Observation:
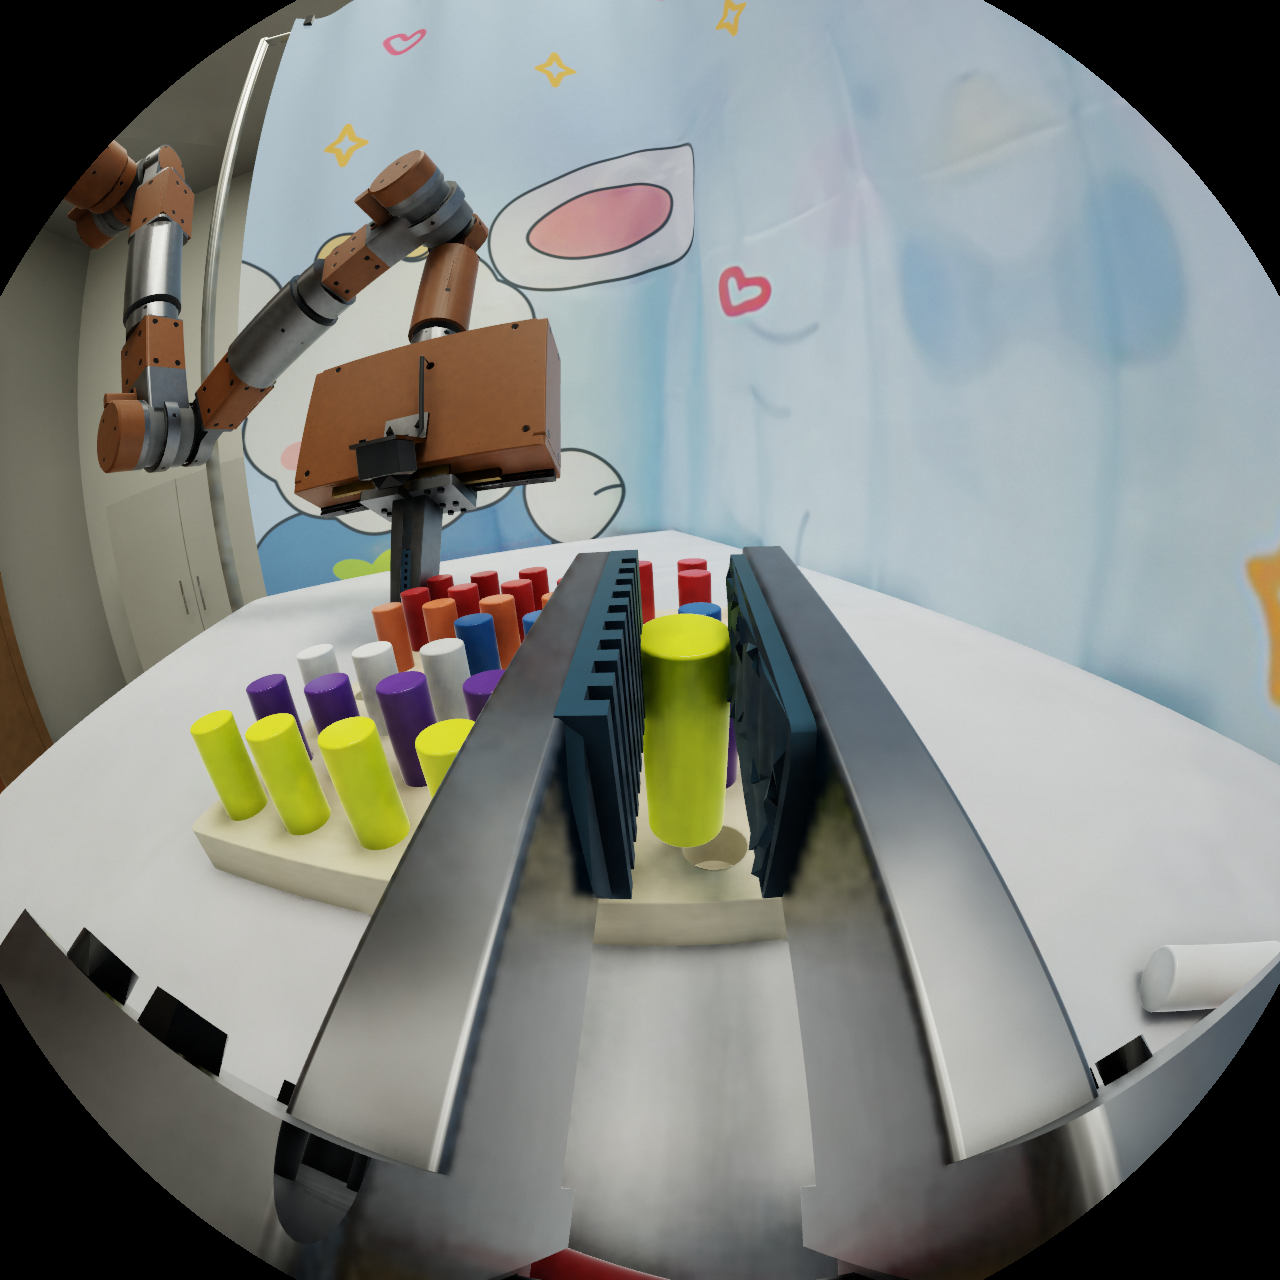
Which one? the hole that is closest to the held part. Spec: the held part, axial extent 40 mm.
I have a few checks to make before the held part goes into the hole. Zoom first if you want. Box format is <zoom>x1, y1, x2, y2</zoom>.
<zoom>490, 530, 1010, 1050</zoom>
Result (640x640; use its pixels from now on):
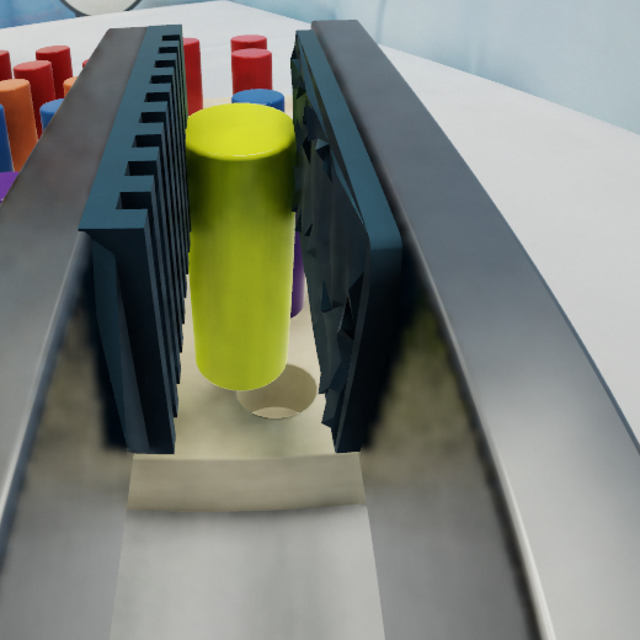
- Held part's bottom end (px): [241, 357]
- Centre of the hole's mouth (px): [276, 388]
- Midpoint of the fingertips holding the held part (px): [236, 115]
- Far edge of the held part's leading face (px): [242, 325]
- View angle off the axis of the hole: 46°
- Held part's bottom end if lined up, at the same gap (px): [277, 336]
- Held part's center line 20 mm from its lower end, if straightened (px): [239, 249]
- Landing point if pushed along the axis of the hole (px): [242, 409]

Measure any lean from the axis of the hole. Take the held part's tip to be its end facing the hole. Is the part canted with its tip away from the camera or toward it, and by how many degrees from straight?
Tip away from the camera, 7°

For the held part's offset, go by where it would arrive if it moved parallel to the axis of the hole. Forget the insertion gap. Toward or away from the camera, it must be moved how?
Away from the camera

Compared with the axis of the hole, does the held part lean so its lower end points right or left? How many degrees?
1° left

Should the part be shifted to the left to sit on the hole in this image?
No
